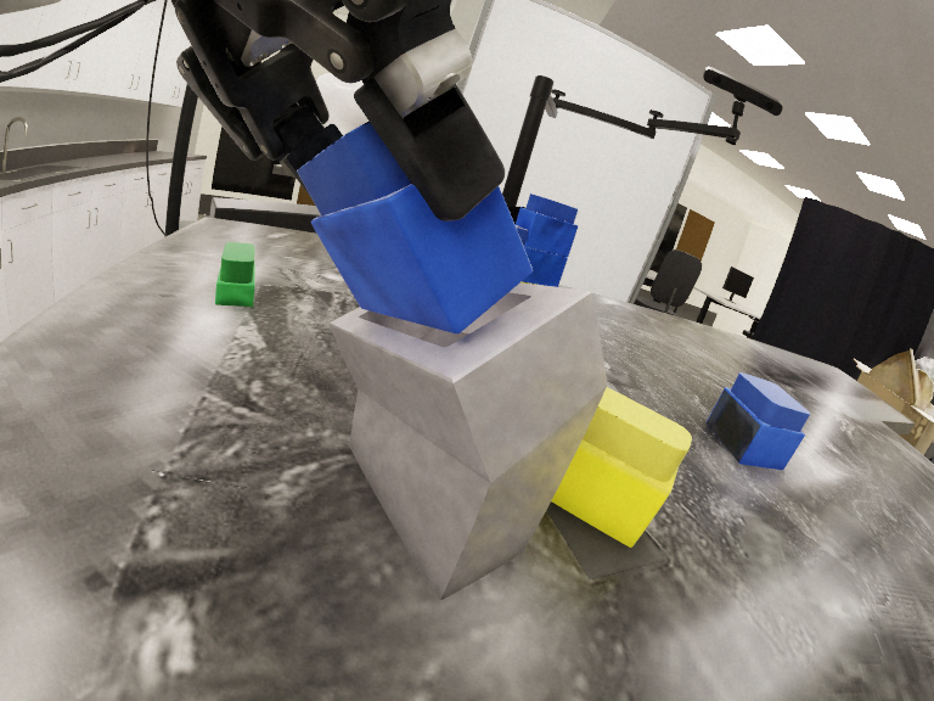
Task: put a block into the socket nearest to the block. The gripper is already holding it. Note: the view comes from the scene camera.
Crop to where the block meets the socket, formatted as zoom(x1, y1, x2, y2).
zoom(320, 140, 670, 490)
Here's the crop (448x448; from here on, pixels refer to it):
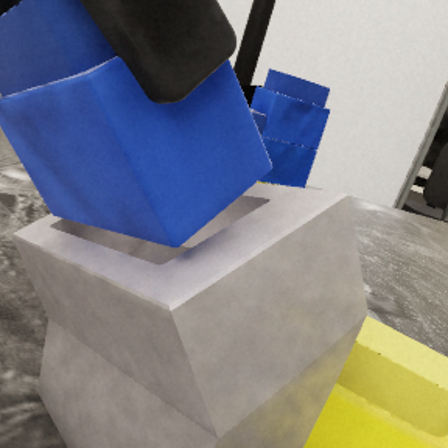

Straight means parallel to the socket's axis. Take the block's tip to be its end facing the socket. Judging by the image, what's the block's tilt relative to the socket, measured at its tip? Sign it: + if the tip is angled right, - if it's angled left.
8°

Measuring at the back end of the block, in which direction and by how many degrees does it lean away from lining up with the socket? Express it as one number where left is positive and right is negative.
+8°

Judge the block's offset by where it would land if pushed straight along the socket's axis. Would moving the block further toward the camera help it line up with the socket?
No

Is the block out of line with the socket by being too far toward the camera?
Yes

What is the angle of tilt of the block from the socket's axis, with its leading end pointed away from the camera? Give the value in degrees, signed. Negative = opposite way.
5

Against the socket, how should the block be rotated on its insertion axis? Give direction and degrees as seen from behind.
Clockwise 2°

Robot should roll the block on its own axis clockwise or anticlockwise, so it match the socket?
clockwise

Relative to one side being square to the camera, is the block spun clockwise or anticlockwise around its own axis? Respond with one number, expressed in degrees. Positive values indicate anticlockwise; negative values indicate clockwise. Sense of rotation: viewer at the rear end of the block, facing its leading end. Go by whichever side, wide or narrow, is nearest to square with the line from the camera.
27
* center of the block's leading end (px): (147, 193)
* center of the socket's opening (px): (144, 213)
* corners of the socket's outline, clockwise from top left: (47, 226), (135, 181), (272, 199), (160, 266)
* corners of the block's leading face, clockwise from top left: (51, 215), (129, 159), (275, 167), (177, 249)
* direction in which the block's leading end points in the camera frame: [0.40, 0.77, 0.49]
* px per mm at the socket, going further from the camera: 1.1
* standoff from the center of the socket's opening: 6.7 mm
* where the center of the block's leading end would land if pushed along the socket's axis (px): (155, 217)
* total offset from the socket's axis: 6.2 mm
